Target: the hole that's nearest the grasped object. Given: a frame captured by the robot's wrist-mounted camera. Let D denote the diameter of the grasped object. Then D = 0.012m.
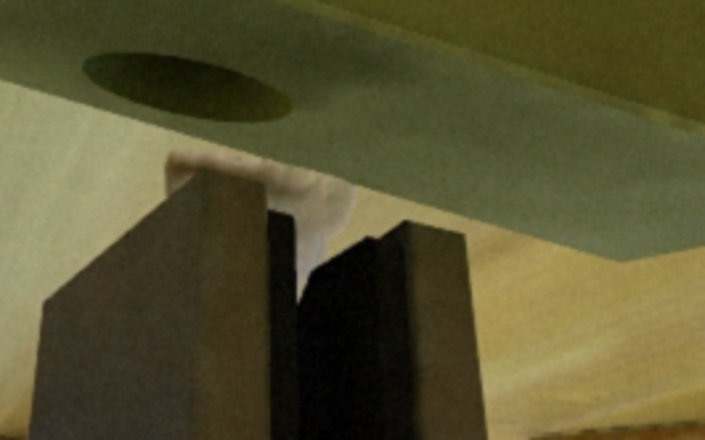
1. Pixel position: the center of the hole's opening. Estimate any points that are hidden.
(186, 88)

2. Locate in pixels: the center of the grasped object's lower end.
(261, 170)

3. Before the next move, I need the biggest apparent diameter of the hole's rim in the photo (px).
214 px

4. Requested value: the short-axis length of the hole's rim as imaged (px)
56 px

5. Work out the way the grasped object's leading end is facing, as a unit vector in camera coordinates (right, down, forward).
[0.19, -0.94, 0.28]

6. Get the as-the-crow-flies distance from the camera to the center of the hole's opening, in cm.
13.6 cm

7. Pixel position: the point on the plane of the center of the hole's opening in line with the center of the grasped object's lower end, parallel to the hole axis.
(275, 94)

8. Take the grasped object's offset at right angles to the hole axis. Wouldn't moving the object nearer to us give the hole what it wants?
No

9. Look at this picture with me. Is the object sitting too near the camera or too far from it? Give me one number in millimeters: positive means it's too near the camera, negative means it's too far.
+3 mm

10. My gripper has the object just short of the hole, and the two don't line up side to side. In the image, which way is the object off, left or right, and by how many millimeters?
Right, 6 mm

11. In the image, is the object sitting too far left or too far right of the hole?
Right

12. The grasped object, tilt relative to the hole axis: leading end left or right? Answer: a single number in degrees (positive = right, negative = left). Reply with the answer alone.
-1

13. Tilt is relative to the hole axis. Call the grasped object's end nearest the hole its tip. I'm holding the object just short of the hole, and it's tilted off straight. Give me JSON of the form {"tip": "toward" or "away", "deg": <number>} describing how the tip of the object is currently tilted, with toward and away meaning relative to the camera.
{"tip": "toward", "deg": 7}

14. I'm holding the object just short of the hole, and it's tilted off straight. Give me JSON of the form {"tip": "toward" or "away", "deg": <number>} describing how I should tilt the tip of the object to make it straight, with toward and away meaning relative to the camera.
{"tip": "away", "deg": 7}
